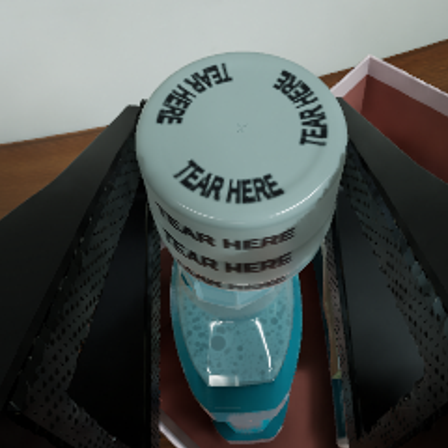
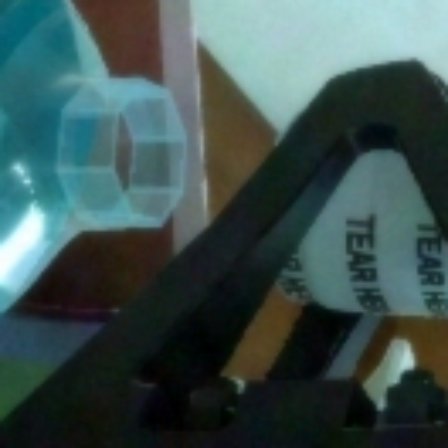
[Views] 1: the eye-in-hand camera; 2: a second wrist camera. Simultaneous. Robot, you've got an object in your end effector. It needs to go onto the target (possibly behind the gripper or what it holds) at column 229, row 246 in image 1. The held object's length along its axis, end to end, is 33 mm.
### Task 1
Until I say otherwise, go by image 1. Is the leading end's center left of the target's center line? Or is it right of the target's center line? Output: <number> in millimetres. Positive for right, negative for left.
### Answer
3.7

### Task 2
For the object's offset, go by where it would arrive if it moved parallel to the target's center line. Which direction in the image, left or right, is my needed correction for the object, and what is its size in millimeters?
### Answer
Left, 3.7 mm

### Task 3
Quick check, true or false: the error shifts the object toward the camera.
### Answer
True

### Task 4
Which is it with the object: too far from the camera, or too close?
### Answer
Too close to the camera, 7.6 mm.

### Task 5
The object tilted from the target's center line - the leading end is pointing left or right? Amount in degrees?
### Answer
left, 1°

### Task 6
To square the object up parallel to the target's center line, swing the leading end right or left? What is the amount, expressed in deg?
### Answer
right, 1°

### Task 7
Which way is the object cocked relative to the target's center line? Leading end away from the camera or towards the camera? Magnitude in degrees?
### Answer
away, 6°
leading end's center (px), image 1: (243, 216)
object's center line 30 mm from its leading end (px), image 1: (241, 135)
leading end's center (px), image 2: (303, 202)
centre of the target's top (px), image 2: (150, 153)
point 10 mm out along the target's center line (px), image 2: (202, 153)
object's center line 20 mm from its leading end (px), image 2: (424, 211)
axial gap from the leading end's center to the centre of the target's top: 28.5 mm
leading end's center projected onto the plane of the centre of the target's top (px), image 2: (147, 202)
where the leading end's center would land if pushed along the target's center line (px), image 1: (247, 272)
